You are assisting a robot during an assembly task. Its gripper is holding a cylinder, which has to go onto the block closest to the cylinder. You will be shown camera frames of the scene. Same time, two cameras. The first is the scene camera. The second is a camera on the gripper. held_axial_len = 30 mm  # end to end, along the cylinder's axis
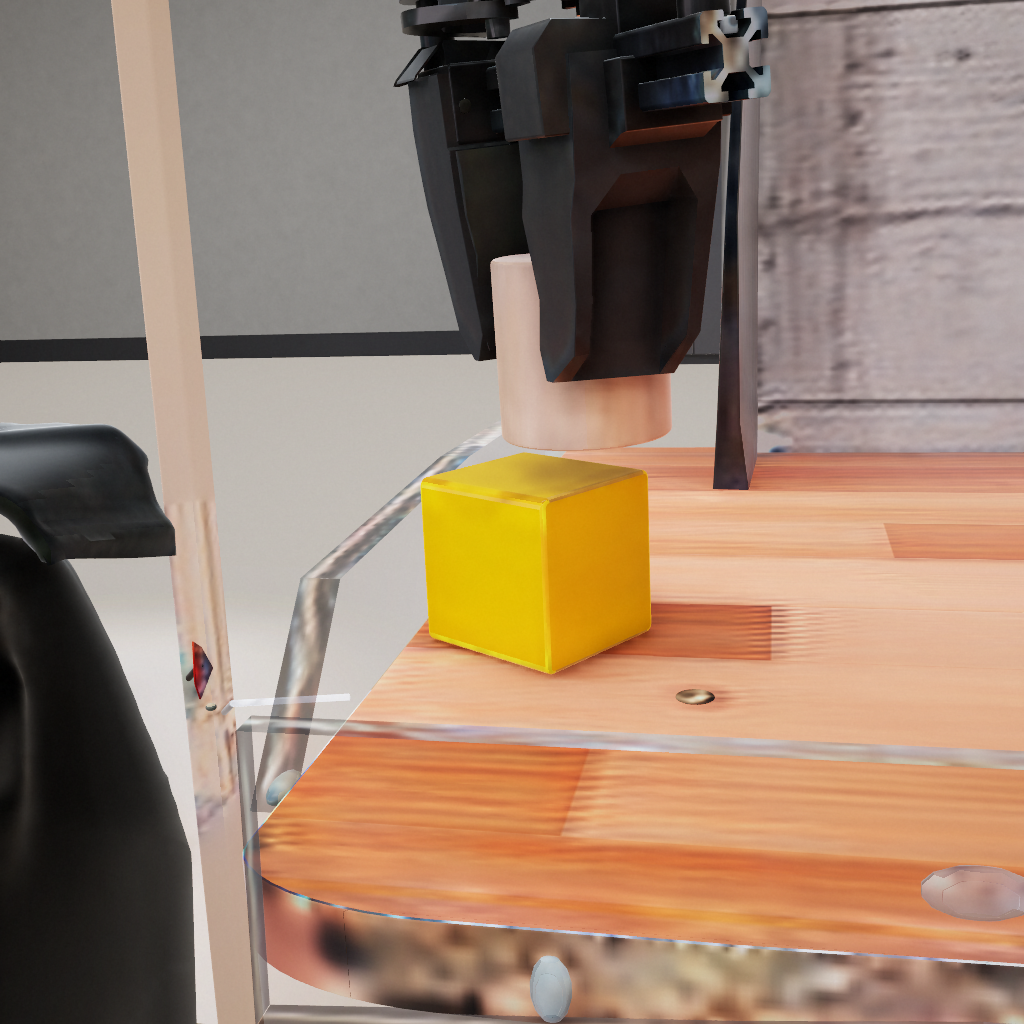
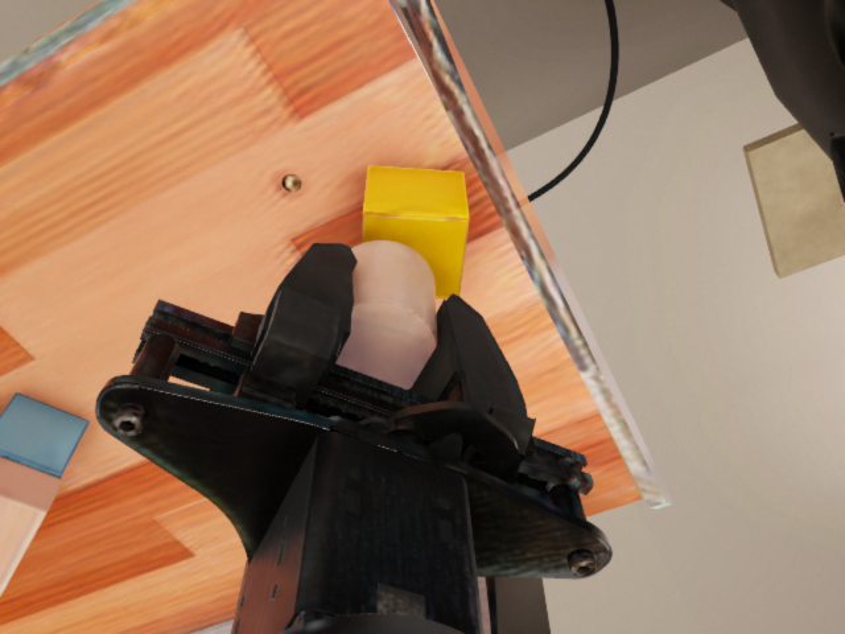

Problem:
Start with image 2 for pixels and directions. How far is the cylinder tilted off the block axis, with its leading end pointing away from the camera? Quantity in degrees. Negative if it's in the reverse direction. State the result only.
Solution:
1.6

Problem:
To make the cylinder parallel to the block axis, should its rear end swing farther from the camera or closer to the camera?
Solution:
farther

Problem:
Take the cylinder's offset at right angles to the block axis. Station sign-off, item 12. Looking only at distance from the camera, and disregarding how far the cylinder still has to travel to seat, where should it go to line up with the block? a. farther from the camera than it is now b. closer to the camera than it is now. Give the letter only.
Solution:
b

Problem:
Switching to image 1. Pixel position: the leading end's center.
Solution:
(586, 433)

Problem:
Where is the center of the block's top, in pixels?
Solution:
(533, 473)

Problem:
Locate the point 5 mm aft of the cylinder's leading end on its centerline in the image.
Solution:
(585, 404)

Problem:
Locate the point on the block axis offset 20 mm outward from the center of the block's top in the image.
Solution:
(529, 358)

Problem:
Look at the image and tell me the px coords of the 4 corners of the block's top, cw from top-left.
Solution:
(417, 478), (526, 450), (649, 468), (543, 500)

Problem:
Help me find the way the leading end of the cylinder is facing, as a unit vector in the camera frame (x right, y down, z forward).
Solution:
[0.06, 0.96, 0.27]

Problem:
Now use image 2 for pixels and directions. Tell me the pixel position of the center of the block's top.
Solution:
(413, 258)

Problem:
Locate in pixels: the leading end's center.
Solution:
(382, 285)

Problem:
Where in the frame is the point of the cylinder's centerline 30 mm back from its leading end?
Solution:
(378, 351)

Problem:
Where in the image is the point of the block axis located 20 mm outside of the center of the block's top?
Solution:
(412, 299)

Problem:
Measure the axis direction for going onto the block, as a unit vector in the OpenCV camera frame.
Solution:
[0.00, -0.59, 0.81]

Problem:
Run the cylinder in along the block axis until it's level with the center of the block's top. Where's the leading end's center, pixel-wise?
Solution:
(383, 271)

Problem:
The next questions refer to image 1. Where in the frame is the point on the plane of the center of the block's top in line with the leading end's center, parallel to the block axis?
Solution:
(587, 473)

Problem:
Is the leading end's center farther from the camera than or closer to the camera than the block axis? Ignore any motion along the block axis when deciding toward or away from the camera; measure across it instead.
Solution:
closer

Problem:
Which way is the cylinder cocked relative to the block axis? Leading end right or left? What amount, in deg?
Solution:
right, 1.2°
